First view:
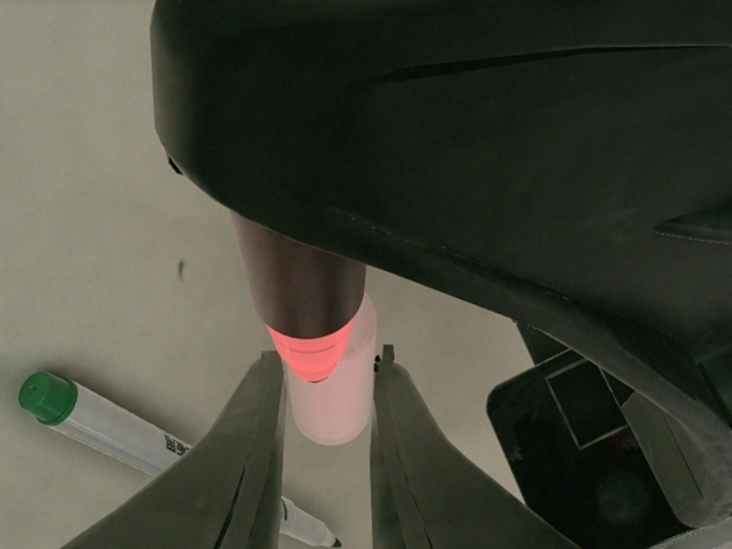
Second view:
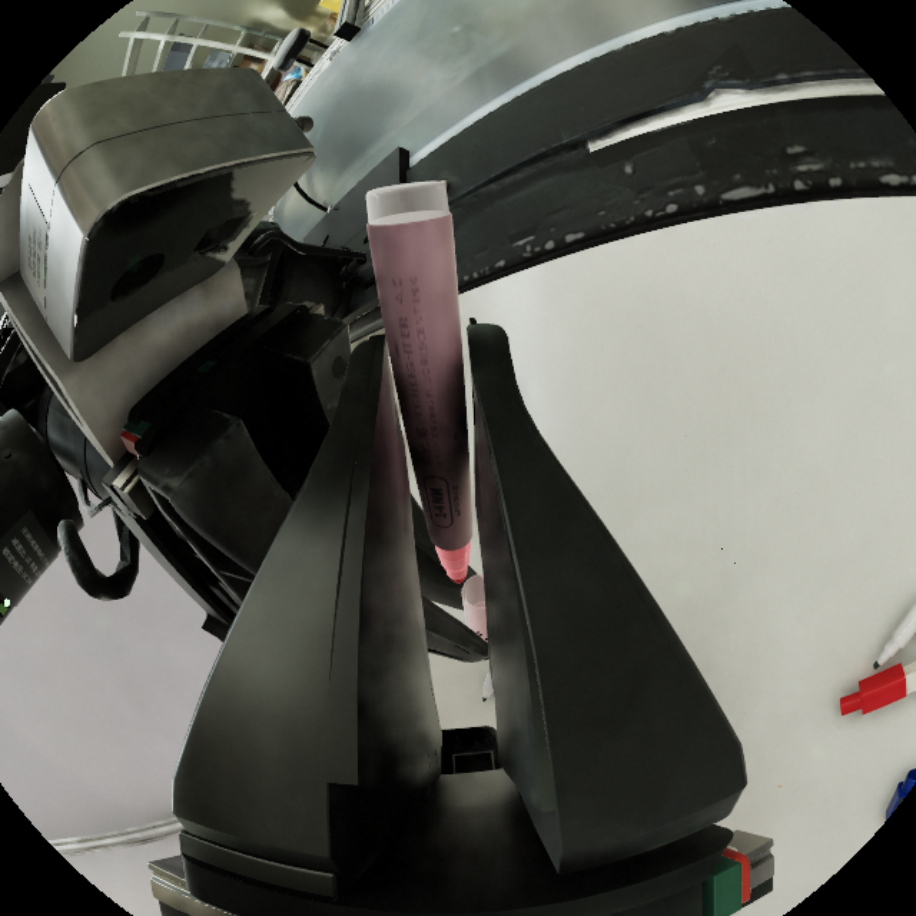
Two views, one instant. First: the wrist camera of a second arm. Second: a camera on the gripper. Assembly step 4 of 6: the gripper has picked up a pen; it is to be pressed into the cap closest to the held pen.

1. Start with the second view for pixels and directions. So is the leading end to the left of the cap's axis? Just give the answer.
yes
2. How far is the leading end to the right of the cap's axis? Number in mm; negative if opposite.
-7.0
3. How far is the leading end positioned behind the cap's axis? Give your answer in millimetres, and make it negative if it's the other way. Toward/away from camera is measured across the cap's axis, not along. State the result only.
3.9
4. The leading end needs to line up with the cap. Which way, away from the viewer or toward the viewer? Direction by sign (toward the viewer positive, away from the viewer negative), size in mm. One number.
3.9
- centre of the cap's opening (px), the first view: [328, 319]
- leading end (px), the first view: [316, 374]
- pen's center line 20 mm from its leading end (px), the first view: [312, 312]
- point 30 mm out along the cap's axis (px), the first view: [324, 204]
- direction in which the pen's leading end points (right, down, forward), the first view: [-0.03, 0.43, 0.90]
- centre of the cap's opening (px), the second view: [482, 591]
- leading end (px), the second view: [458, 581]
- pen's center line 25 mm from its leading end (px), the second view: [451, 536]
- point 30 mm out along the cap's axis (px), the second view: [479, 537]
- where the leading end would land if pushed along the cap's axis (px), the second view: [458, 582]
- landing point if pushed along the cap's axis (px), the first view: [317, 377]
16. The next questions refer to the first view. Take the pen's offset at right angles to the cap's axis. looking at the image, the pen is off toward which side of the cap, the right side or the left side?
the left side
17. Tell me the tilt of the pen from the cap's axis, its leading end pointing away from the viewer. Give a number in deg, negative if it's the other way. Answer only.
0
